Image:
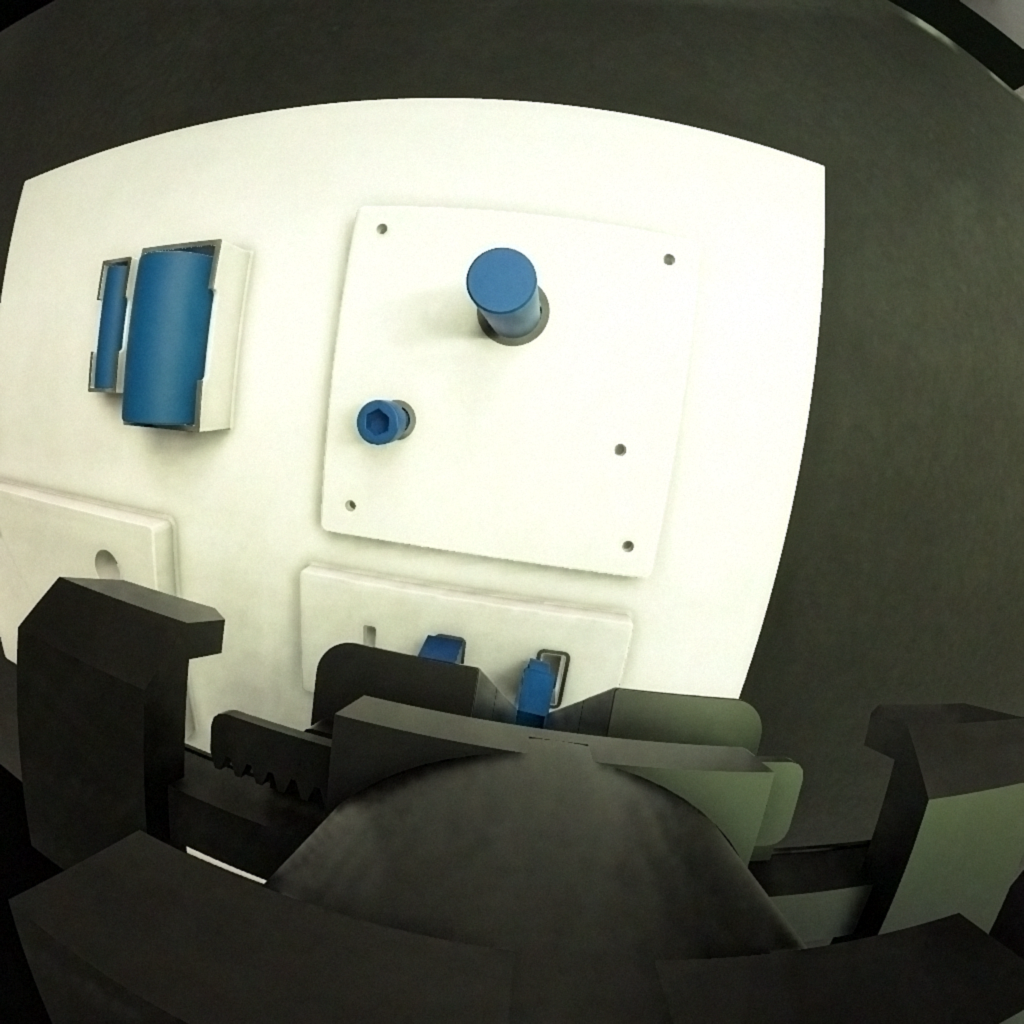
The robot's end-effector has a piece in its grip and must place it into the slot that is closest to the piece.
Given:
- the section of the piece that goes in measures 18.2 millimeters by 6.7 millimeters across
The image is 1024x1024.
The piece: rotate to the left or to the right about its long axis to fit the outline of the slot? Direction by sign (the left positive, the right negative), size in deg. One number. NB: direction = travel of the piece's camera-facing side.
7
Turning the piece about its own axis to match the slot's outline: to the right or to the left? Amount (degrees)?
7° left
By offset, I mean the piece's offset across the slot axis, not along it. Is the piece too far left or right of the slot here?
left
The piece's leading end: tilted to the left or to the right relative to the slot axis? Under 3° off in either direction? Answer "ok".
ok
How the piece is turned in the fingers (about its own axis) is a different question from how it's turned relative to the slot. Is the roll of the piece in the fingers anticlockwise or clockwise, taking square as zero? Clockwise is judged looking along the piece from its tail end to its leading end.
Clockwise
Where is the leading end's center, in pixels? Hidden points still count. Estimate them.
(533, 682)
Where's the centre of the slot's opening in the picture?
(549, 679)
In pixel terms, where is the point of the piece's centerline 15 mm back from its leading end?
(530, 706)
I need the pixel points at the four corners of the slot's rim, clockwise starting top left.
(542, 653), (564, 656), (555, 704), (534, 701)
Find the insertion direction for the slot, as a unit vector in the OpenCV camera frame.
[0.07, -0.20, 0.98]
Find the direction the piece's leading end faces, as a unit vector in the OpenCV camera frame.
[0.09, -0.21, 0.97]
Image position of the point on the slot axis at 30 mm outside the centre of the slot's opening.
(548, 729)
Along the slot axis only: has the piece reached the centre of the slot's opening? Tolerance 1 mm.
No
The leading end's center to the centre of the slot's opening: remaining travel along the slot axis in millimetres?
2.9 mm
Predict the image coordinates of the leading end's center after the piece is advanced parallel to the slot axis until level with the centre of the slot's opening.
(533, 678)
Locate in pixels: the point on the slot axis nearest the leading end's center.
(549, 684)
